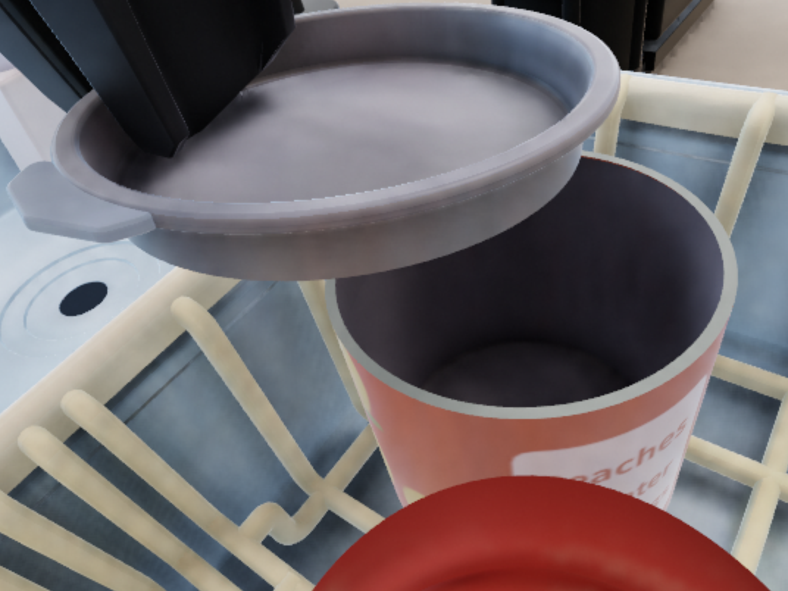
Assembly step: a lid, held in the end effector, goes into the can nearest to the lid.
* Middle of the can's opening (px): (516, 254)
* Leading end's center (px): (345, 143)
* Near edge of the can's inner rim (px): (558, 408)
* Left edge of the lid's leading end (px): (124, 166)
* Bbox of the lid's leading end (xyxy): [111, 65, 582, 281]
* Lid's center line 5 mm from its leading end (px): (339, 105)
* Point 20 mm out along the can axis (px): (511, 145)
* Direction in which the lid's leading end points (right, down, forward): [0.10, 0.77, 0.63]
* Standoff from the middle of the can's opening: 26.8 mm
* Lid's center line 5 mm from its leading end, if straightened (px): (336, 107)
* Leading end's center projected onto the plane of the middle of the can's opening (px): (383, 291)
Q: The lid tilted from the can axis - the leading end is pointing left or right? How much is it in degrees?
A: 4° left
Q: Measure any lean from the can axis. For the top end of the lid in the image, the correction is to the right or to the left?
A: left
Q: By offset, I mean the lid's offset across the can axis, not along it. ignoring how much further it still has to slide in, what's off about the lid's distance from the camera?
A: it's too close
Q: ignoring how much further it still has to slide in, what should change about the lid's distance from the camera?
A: make it farther
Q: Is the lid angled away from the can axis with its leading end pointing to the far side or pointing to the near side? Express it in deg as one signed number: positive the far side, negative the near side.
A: -5
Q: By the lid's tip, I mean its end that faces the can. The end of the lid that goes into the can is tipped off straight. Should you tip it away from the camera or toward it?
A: away
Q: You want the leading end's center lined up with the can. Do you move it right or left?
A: Right
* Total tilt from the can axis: 7°
